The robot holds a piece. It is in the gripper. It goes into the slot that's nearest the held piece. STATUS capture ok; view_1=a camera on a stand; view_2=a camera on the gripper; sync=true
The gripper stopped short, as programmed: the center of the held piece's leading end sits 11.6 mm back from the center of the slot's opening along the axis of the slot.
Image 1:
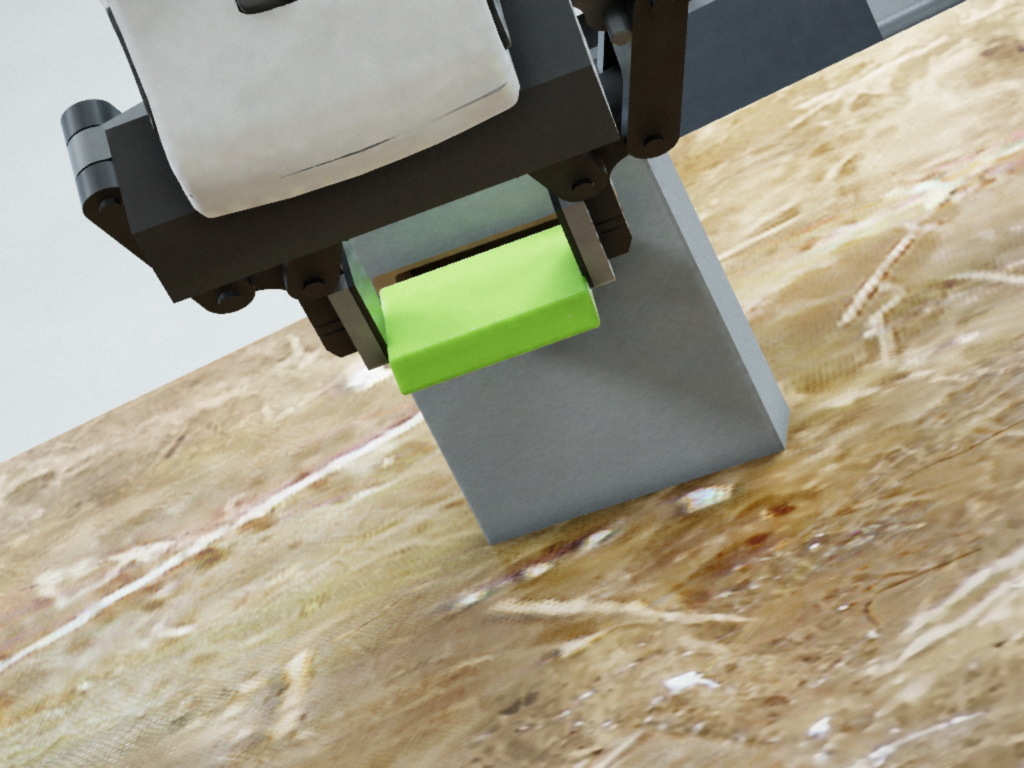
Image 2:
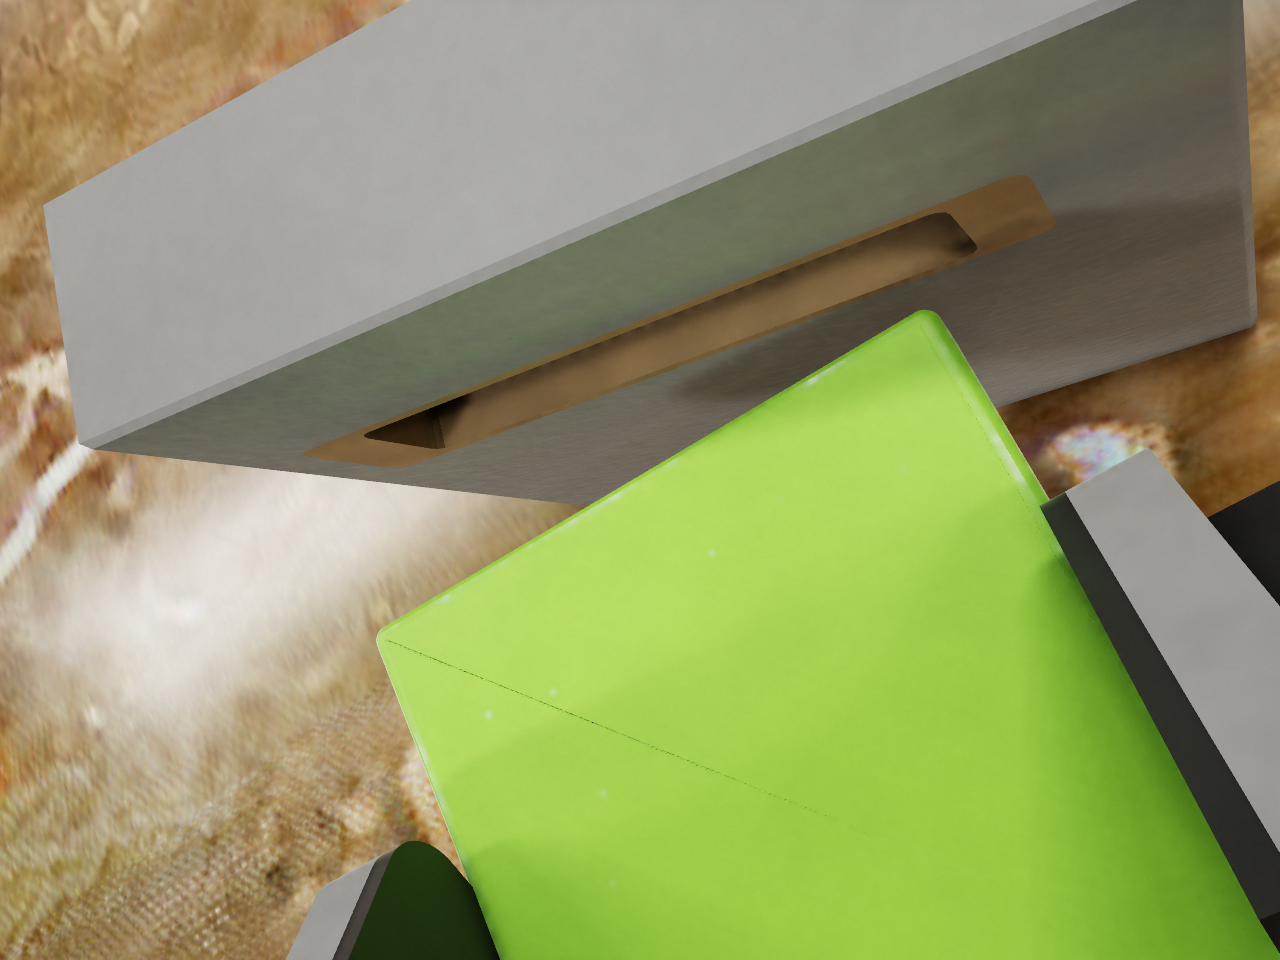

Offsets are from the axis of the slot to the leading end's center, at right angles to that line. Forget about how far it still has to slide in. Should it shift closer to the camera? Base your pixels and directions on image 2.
No
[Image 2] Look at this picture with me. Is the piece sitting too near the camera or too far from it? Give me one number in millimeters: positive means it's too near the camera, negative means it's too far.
+3.5 mm
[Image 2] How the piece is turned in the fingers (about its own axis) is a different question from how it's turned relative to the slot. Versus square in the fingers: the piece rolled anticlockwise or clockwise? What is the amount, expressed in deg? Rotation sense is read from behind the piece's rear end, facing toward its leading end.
0°
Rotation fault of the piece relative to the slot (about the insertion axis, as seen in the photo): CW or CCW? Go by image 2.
CW
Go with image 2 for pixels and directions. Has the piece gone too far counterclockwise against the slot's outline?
No
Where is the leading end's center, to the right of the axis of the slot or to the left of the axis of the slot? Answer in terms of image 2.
Left
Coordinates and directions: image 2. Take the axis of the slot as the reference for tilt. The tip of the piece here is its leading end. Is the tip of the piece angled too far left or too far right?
Too far left
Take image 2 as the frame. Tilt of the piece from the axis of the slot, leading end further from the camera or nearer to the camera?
Further
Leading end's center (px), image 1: [480, 272]
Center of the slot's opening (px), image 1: [498, 263]
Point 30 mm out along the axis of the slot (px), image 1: [481, 322]
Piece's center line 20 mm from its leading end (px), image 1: [485, 301]
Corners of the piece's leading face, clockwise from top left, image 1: [377, 288], [569, 219], [583, 255], [391, 324]
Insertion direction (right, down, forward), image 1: [0.13, -0.49, 0.86]
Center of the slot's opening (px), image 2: [653, 348]
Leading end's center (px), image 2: [652, 487]
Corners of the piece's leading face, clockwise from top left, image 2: [365, 632], [928, 298], [953, 336], [434, 638]
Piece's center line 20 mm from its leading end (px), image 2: [768, 734]
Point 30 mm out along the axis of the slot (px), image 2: [745, 723]
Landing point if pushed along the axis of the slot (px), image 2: [618, 343]
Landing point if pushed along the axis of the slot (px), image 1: [486, 249]
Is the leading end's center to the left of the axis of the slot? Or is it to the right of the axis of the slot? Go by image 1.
Left
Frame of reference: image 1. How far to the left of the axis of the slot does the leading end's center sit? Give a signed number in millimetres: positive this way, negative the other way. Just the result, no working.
3.4
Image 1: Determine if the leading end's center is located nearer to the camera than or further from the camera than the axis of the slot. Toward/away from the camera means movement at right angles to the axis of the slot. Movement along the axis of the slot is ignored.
Nearer
